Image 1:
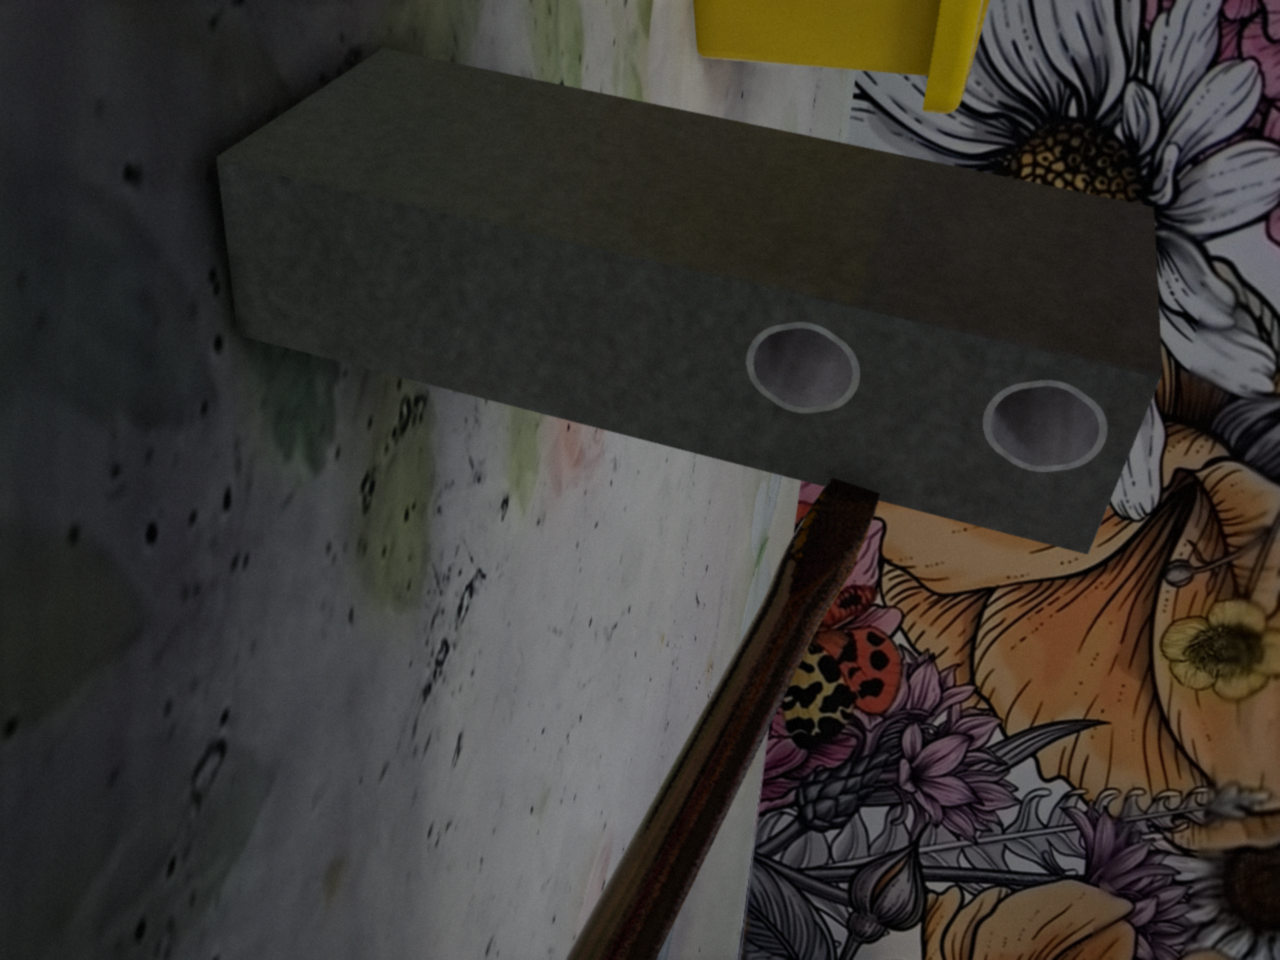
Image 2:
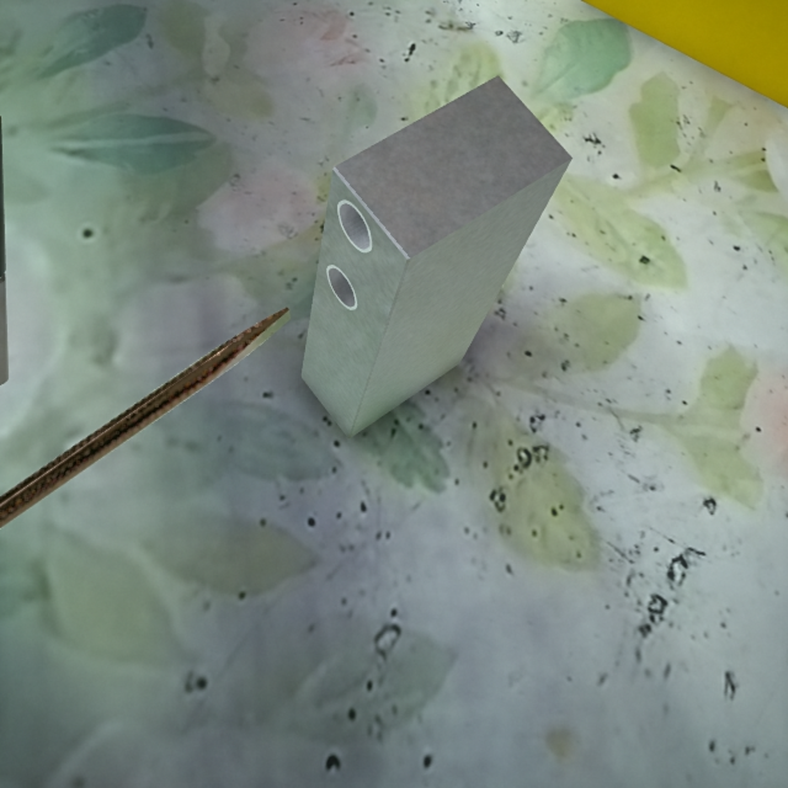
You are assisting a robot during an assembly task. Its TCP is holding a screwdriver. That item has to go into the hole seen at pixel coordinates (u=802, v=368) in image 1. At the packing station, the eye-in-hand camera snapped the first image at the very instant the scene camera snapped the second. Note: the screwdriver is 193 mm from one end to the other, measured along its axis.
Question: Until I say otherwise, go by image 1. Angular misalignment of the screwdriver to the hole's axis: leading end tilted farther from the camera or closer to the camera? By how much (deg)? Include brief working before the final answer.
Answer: If it were straight, the screwdriver would be seen about 36° from end-on
It's seen about 38° from end-on
Its tail end leans 38 - 36 = 2° farther from the camera, so its leading end points closer to the camera
Final answer: Closer, 2°

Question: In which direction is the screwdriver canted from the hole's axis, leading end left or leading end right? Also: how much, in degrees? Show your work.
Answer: Leading end at [855, 488]
50 mm back along its center line: [651, 882]
If it were straight, that would be at [734, 907]
The difference has a component of 87.1 px left
At about 14.74 px/mm, that's 87.1 / 14.74 = 5.9 mm
Its tail end leans asin(5.9 / 50) = 7° that way, so its leading end points right
Final answer: Right, 7°

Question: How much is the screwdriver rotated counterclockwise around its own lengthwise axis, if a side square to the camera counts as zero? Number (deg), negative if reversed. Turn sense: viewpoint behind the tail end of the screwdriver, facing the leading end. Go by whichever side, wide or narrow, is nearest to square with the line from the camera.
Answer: 11

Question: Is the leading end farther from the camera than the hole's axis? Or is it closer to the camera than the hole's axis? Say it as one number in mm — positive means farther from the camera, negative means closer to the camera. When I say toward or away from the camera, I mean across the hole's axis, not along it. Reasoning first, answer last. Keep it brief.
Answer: Image 1: leading end at [855, 488], hole at [802, 368]
Image 2: leading end at [288, 313], hole at [341, 287]
Let g be the gap along the axis, d the offset away from image 1's camera, and s the offset to the right in image 1
s ≈ 9.1 mm
In image 1 it looks 9.1 mm out along the axis: 0.53 g + 0.85 d - 0.05 s = 9.1
In image 2 it looks 12.2 mm out along the axis: 0.94 g - 0.09 d - 0.33 s = 12.2
Solving: g = 16.3 mm, d = 1.1 mm
Final answer: 1.1

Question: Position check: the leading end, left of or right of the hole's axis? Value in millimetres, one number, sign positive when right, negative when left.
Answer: 9.1
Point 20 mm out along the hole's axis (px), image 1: [761, 471]
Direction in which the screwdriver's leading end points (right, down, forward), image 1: [0.41, -0.54, 0.73]
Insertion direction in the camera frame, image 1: [0.30, -0.56, 0.77]
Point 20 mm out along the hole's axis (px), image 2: [268, 332]
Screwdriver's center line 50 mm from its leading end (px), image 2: [84, 454]
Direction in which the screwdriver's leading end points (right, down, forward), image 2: [0.78, -0.58, 0.22]
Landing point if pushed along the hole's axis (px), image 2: [351, 275]
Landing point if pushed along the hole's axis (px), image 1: [880, 403]

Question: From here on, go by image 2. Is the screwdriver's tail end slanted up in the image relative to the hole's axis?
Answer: No

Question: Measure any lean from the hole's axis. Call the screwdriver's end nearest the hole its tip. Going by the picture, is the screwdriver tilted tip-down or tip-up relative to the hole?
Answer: tip-up

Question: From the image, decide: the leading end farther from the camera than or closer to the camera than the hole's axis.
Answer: Closer
